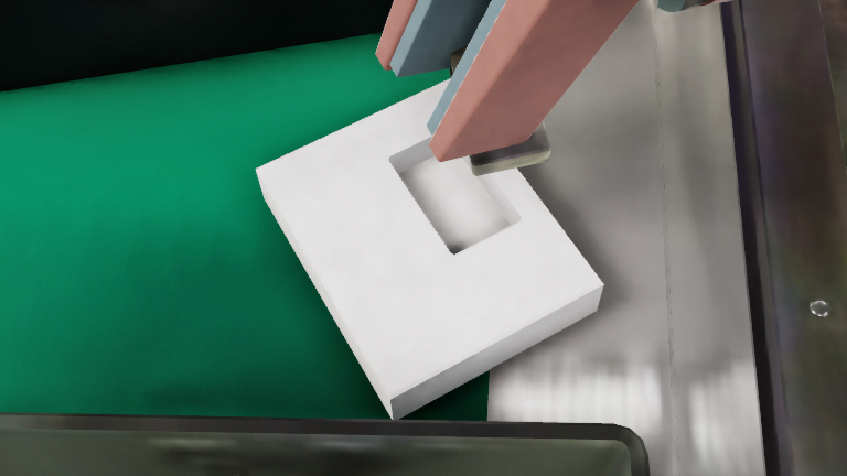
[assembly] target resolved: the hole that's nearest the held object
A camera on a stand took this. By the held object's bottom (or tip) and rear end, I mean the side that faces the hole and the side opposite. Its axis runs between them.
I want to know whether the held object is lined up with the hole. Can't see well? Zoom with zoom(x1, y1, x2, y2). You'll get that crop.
zoom(280, 10, 660, 390)
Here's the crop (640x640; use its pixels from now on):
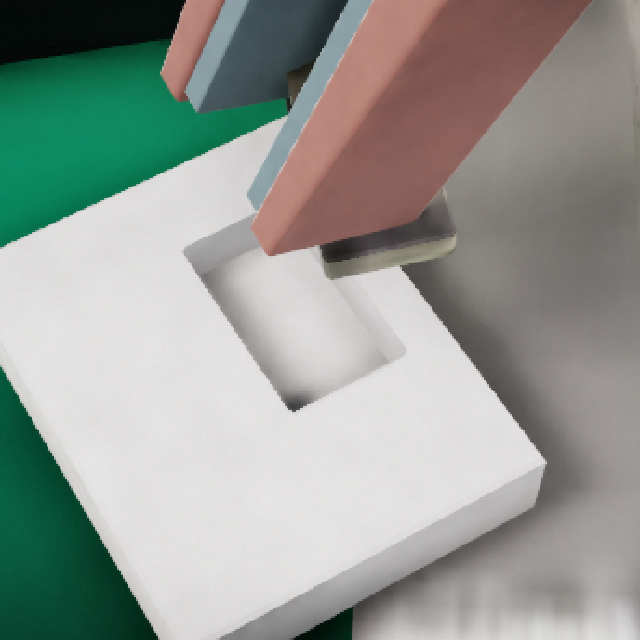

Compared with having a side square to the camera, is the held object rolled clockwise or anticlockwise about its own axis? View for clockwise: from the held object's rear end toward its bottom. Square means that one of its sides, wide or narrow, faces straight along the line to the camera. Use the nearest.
Anticlockwise

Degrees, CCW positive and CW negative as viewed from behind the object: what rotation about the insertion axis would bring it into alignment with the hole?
19°

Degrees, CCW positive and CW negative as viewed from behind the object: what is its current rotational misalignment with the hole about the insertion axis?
-19°

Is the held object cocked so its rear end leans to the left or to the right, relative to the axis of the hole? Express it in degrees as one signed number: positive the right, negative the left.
-3

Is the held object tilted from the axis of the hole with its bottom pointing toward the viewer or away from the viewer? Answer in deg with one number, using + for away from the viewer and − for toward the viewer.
+9

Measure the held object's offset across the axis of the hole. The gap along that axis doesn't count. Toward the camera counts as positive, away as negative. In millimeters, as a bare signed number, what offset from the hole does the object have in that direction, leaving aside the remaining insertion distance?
-4

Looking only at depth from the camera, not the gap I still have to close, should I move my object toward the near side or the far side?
Toward the near side.
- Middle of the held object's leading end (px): x=366, y=167
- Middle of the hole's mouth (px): x=292, y=300
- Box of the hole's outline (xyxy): [180, 194, 409, 413]
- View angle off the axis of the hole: 33°
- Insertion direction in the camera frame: [0.03, 0.50, 0.86]
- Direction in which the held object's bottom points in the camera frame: [0.09, 0.36, 0.93]
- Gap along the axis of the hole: 22 mm
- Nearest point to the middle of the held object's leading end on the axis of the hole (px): x=292, y=195
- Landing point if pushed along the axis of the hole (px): x=360, y=273
